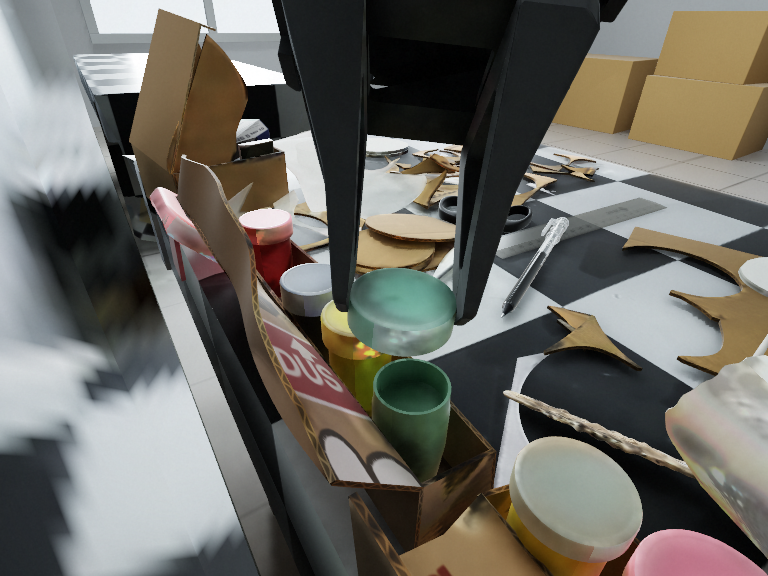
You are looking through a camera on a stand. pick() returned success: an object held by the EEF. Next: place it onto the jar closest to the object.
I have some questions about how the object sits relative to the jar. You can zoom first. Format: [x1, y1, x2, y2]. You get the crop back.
[290, 230, 510, 450]
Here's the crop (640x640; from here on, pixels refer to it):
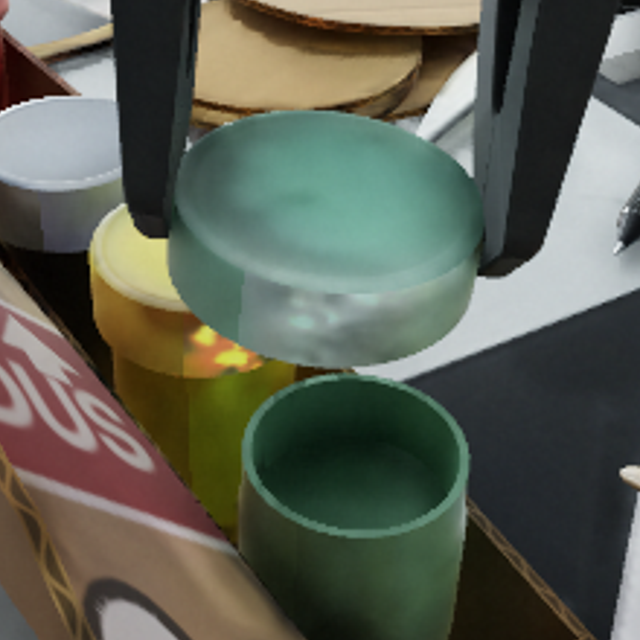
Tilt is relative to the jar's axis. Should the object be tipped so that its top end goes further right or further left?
left
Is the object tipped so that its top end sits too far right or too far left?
right
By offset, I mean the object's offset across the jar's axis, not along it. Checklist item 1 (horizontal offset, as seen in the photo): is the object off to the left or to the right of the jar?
Left
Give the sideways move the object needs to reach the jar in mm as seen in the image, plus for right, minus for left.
+5 mm
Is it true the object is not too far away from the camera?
Yes
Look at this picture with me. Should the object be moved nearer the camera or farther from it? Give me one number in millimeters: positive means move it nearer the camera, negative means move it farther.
-1 mm
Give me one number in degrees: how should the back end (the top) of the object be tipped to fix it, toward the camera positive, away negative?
-1.7°
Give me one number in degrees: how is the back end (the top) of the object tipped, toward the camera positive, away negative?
+1.7°
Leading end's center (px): (319, 263)
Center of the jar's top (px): (355, 449)
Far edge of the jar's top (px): (358, 373)
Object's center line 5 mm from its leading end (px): (325, 223)
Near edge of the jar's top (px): (352, 537)
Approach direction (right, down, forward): [-0.01, 0.85, 0.53]
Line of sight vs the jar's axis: 45.4°
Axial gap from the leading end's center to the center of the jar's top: 0.026 m
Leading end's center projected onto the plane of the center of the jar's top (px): (311, 452)
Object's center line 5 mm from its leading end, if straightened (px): (321, 222)
